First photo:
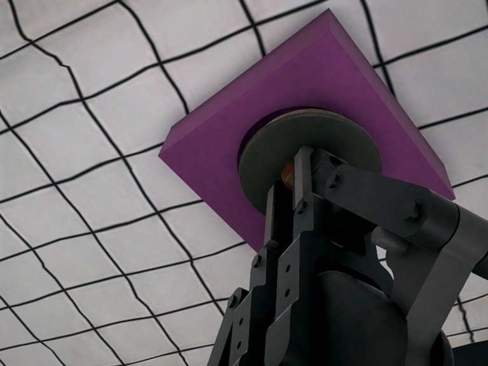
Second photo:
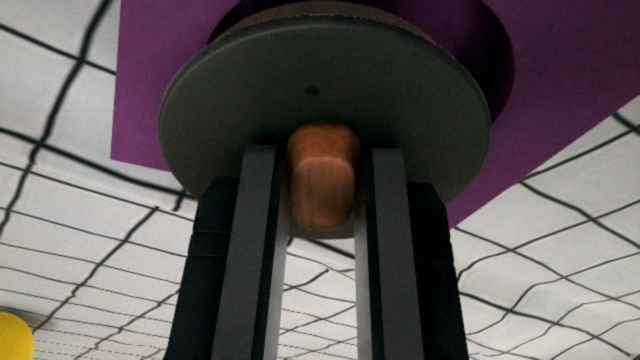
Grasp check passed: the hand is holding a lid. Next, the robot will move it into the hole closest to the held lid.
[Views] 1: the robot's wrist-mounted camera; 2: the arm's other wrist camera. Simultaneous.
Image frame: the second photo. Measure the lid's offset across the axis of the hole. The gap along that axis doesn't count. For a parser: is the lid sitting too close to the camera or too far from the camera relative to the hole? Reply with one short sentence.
It is too far from the camera.
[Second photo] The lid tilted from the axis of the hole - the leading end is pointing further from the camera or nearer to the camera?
Further
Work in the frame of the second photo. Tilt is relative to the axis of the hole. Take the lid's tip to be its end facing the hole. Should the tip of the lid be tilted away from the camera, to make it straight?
No
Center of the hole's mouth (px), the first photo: x=303, y=166
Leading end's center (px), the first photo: x=308, y=160
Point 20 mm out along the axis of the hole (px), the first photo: x=302, y=192
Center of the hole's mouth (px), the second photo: x=354, y=98
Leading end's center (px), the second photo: x=324, y=114
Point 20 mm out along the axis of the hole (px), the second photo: x=355, y=182
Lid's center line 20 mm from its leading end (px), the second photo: x=322, y=196
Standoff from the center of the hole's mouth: 3.3 mm
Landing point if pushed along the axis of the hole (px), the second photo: x=324, y=101
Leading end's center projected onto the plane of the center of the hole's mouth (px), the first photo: x=308, y=156
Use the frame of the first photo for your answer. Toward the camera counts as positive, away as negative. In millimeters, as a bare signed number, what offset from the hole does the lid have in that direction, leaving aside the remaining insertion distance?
5.8
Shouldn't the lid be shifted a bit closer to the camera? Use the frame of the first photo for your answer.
No
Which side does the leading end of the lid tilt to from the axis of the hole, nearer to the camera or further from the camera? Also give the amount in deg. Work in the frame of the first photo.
Nearer, 3°
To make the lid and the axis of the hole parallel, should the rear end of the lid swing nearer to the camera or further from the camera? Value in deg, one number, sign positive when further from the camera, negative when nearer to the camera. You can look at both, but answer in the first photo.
-3
